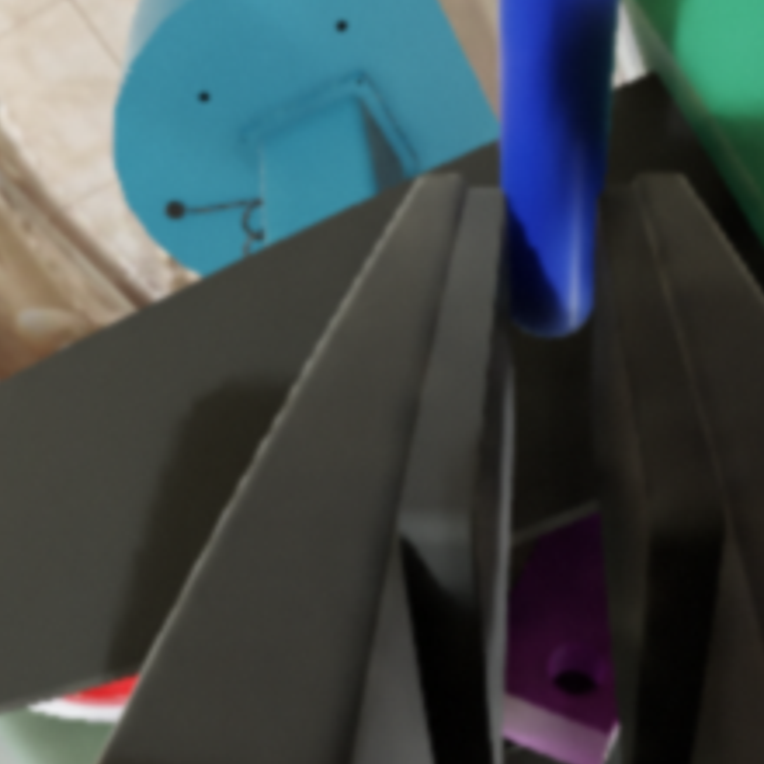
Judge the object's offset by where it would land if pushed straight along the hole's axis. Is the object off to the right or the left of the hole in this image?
The left

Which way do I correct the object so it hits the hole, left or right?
right

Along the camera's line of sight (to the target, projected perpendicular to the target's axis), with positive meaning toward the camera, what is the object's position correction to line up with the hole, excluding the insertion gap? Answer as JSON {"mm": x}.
{"mm": -3.0}

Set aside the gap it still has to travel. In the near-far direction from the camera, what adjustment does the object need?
Move it farther from the camera.
